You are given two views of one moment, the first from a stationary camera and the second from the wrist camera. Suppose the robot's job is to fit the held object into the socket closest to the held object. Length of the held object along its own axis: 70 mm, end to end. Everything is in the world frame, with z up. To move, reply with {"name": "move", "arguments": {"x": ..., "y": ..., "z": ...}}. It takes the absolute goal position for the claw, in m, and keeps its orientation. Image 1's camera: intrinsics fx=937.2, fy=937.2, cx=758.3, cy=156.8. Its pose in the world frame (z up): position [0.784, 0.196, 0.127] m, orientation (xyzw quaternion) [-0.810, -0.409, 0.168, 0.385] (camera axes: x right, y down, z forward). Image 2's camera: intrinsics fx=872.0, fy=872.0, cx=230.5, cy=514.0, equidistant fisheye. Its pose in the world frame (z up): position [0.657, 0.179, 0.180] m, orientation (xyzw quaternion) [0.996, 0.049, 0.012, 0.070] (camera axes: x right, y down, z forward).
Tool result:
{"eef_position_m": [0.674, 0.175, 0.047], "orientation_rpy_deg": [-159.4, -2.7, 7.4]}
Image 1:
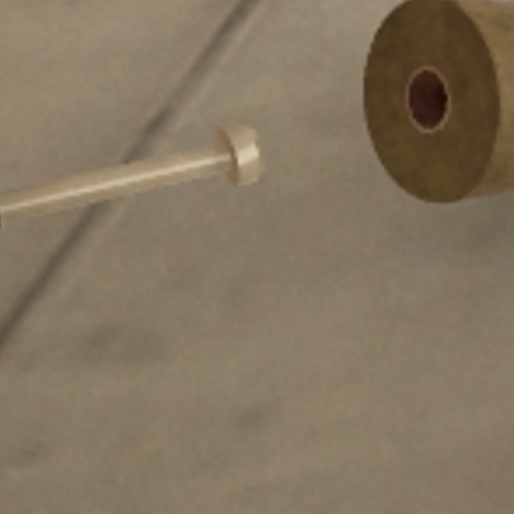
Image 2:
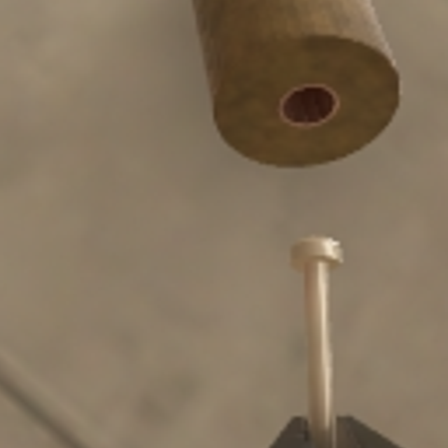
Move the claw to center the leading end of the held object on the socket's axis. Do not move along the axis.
{"name": "move", "arguments": {"x": 0.676, "y": 0.179, "z": 0.054}}

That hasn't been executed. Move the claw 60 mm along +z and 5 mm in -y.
{"name": "move", "arguments": {"x": 0.674, "y": 0.170, "z": 0.107}}
